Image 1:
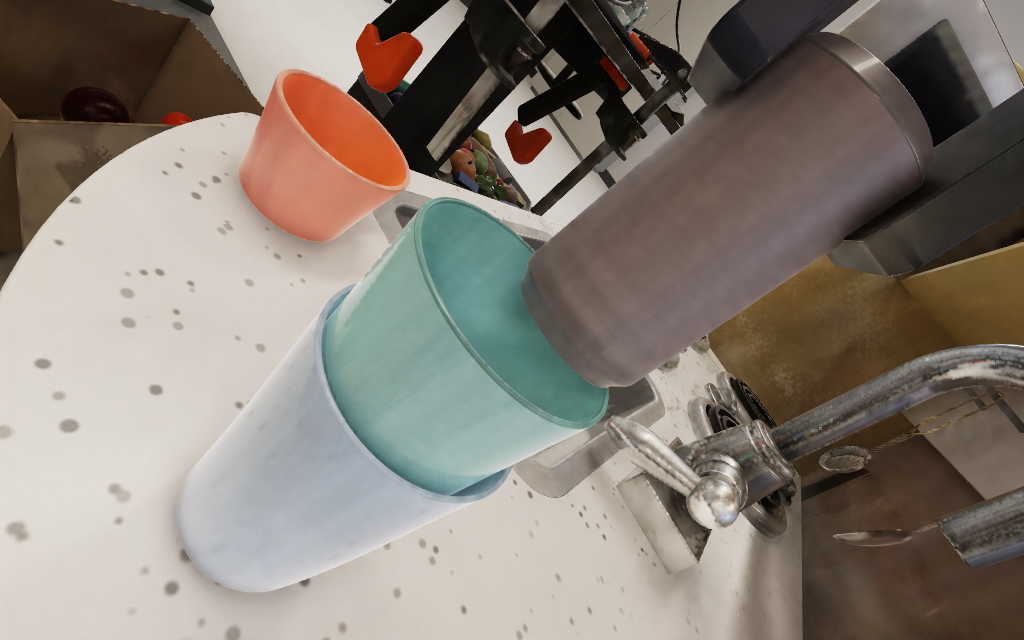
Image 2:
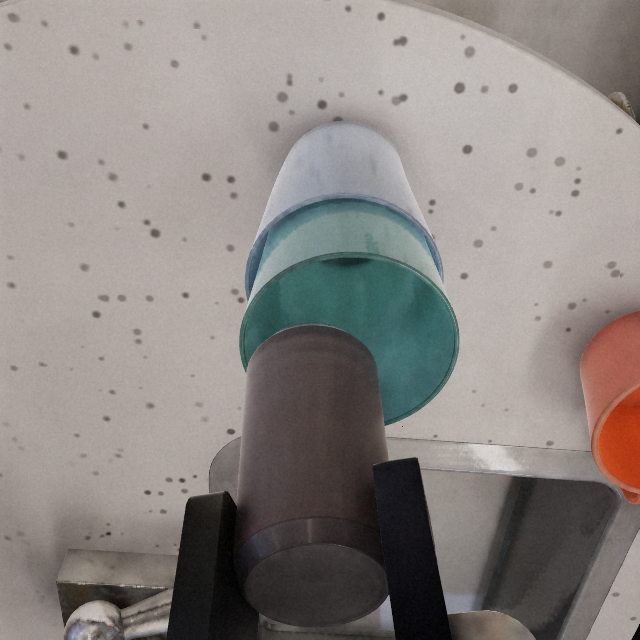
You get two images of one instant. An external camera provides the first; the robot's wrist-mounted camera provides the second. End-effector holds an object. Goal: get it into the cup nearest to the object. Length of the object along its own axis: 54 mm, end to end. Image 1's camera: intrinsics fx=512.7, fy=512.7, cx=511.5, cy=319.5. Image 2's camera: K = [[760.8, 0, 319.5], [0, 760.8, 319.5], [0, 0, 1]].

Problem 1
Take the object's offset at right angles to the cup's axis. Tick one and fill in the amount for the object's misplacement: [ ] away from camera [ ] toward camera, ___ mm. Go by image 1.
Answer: Away from camera, 1 mm
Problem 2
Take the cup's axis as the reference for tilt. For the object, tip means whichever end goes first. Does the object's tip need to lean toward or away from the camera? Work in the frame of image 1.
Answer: It needs to lean away from the camera.
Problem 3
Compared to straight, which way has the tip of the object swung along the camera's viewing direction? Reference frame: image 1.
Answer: Toward the camera
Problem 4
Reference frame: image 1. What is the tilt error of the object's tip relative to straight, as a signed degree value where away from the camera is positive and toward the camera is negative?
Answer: -4°
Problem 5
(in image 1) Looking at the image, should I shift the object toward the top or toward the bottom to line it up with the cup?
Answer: Shift it toward the top of the image.
